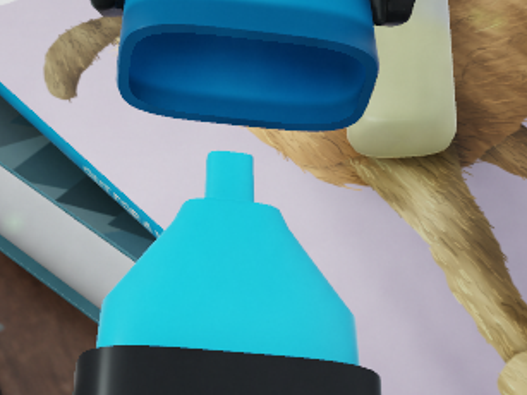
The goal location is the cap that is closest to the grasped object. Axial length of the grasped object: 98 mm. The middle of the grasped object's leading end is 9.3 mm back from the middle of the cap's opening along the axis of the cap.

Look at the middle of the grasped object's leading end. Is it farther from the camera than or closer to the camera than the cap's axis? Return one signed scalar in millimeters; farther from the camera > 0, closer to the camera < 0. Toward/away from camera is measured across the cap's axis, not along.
+0.7

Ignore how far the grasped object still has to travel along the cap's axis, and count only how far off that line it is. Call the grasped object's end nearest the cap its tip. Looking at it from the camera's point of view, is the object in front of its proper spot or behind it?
behind

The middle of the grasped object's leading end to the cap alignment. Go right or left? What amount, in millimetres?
right, 1.7 mm

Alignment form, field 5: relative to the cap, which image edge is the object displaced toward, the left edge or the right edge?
Left edge

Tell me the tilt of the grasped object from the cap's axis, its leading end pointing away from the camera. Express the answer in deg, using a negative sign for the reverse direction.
-8

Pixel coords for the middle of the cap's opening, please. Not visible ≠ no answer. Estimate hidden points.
(246, 80)

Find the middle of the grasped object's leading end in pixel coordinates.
(229, 151)

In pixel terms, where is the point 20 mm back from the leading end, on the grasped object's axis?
(227, 330)

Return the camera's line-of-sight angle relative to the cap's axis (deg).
44°

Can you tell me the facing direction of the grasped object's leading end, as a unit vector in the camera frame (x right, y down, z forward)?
[0.02, -0.88, 0.48]

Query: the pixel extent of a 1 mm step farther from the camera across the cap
7.1

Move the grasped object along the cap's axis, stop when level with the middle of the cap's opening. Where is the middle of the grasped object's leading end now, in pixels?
(230, 85)

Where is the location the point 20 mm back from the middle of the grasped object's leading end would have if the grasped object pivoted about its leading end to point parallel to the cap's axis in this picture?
(228, 315)

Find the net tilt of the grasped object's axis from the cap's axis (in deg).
8°
